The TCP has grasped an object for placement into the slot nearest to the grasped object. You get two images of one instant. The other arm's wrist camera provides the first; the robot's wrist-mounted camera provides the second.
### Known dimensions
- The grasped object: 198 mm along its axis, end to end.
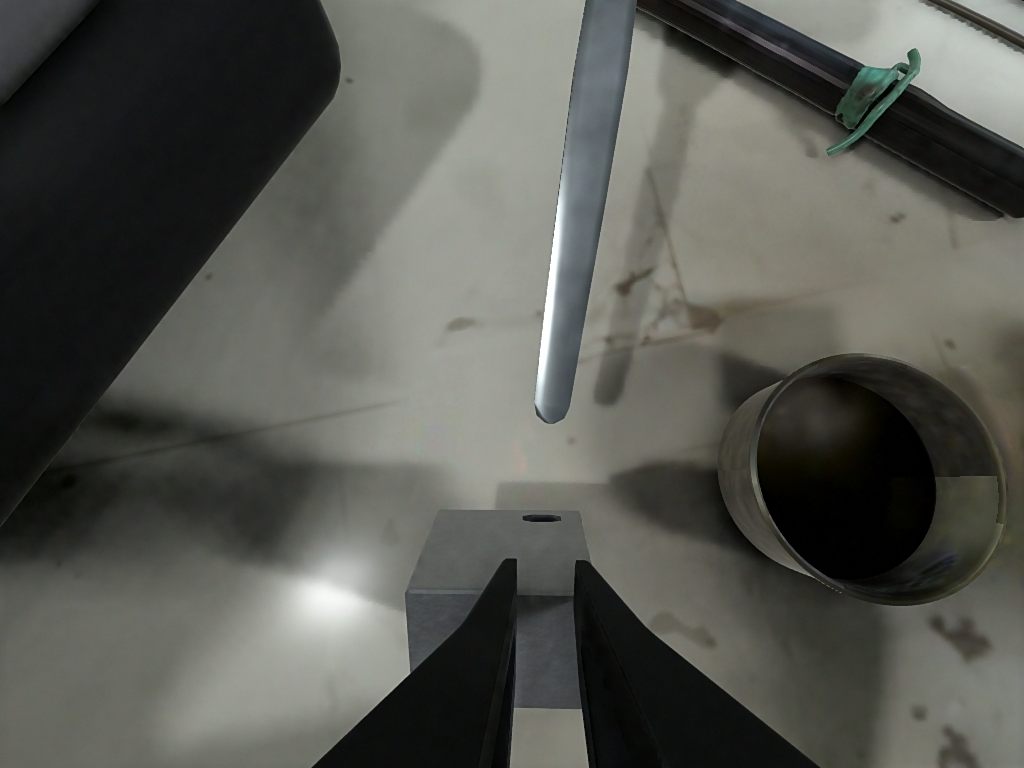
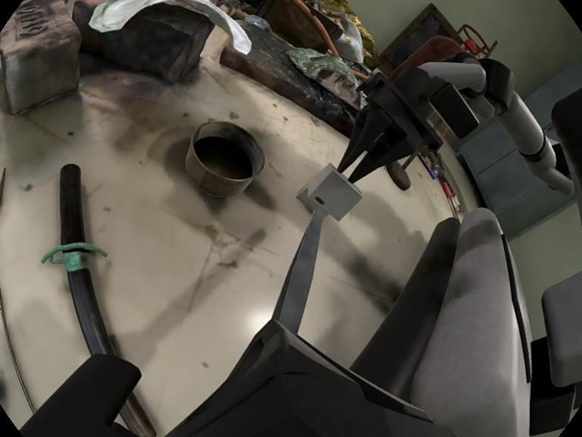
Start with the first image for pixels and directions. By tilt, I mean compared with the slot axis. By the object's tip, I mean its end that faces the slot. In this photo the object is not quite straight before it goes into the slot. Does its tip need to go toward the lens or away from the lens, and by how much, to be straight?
Away from the lens, 5.5°

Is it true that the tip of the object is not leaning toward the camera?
No

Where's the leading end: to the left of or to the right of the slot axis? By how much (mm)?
right, 2.2 mm

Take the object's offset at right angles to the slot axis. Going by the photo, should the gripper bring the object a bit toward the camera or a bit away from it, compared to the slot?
A bit toward the camera, 1.4 mm.

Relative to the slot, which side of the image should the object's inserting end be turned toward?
Right

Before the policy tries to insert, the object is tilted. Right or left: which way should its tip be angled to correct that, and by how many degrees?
Right, 7.5 degrees
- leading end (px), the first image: [549, 422]
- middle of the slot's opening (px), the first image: [541, 518]
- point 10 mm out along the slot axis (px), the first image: [541, 490]
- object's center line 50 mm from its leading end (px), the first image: [572, 261]
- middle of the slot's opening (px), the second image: [319, 200]
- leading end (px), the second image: [319, 212]
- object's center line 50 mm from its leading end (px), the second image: [312, 235]
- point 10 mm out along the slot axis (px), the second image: [320, 204]
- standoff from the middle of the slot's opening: 32.6 mm
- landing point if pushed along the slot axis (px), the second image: [317, 200]
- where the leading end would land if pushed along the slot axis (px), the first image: [548, 516]

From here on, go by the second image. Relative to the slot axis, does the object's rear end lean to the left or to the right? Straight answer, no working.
left

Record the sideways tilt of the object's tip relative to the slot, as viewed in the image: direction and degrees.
Right, 9.0°
